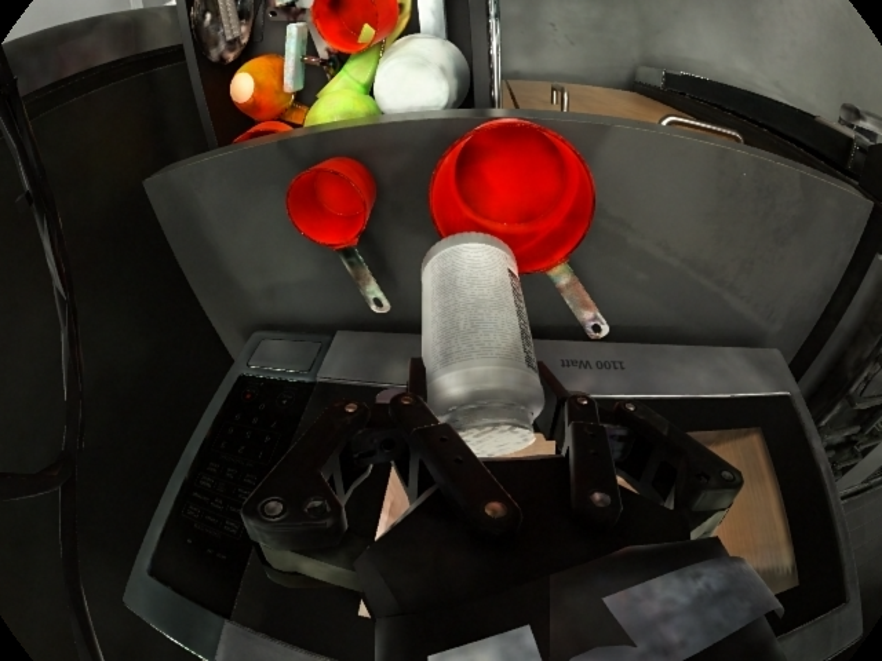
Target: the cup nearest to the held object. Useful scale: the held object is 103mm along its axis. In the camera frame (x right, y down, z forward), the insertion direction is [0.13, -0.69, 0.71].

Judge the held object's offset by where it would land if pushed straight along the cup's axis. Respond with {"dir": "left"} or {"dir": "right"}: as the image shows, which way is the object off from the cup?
{"dir": "left"}
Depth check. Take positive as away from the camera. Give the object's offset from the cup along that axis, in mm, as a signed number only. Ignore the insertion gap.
+31.7
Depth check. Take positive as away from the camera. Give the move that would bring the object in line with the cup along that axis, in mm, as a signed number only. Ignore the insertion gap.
-31.7
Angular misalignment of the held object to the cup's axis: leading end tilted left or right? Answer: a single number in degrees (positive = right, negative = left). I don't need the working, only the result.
-8
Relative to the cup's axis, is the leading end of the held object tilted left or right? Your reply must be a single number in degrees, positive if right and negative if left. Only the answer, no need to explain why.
-8
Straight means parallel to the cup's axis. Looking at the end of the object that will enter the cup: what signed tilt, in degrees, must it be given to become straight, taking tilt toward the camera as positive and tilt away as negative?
-10°
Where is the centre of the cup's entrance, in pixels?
(513, 206)
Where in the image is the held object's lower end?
(468, 265)
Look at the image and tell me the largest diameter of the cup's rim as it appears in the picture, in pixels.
160 px
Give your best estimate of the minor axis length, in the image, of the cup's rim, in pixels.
146 px
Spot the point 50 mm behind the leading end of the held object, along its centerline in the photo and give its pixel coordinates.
(476, 338)
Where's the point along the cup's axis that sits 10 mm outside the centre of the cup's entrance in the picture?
(513, 213)
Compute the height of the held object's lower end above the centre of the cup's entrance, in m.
0.0134 m
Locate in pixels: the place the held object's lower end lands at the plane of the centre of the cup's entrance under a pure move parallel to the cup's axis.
(470, 252)
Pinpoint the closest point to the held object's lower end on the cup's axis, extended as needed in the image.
(514, 216)
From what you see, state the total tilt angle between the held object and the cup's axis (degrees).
13 degrees
